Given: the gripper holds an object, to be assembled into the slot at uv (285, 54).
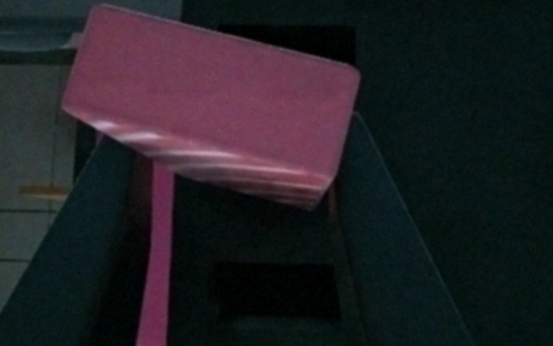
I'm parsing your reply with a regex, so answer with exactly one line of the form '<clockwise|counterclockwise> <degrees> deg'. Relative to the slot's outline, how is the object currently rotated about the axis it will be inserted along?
clockwise 13 deg

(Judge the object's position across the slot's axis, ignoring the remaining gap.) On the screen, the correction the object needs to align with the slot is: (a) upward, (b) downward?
(a) upward

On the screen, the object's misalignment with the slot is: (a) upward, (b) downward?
(b) downward

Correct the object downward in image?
No

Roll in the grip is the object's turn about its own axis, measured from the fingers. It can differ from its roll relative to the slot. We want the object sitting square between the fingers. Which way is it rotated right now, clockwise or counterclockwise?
Right now it's rotated clockwise, by 16°.

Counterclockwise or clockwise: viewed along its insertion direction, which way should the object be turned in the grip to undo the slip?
It should be turned counterclockwise in the grip.

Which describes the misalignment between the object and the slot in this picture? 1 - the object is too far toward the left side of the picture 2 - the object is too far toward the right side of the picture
1

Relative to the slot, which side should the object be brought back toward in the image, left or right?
Right
